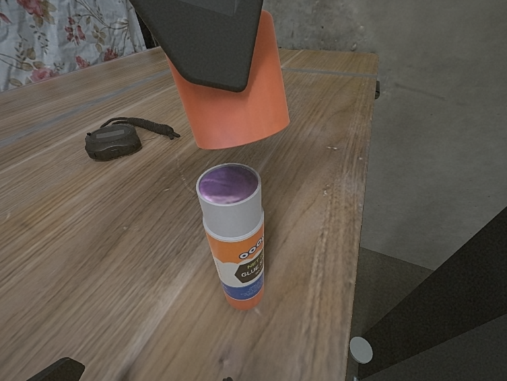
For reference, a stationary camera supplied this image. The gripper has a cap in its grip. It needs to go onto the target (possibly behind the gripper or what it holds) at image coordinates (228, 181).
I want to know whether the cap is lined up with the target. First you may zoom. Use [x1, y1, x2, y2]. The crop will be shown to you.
[130, 70, 330, 270]
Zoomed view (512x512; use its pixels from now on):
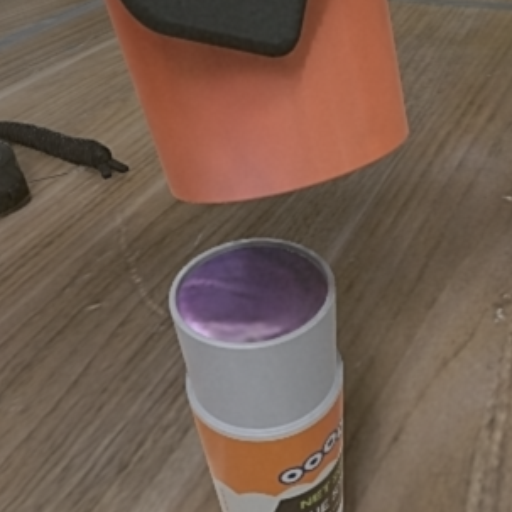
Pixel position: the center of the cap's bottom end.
(288, 157)
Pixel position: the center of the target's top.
(252, 286)
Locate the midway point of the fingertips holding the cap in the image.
(202, 39)
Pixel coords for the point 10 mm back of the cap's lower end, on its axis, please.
(264, 63)
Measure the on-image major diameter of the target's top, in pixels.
168
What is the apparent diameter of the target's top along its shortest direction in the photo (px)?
109
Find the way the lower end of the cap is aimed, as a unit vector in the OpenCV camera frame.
[0.23, 0.85, 0.47]
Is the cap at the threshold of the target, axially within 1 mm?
No
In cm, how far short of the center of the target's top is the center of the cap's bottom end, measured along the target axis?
2.32 cm
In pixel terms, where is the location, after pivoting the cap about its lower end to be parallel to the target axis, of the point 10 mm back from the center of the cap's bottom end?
(281, 65)
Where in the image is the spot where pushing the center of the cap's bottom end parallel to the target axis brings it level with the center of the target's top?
(299, 308)
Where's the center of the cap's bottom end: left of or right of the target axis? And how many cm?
0.64 cm right
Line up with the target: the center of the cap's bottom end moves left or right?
Left
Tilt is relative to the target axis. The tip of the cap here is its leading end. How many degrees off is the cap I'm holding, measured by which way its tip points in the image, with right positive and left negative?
10°
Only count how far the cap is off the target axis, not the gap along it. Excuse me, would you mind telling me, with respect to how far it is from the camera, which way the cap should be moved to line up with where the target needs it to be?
Farther from the camera
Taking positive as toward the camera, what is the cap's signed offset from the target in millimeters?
+5.8 mm
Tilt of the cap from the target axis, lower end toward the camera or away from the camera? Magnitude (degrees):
15° toward
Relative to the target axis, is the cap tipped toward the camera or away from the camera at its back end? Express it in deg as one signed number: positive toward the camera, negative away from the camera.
-15
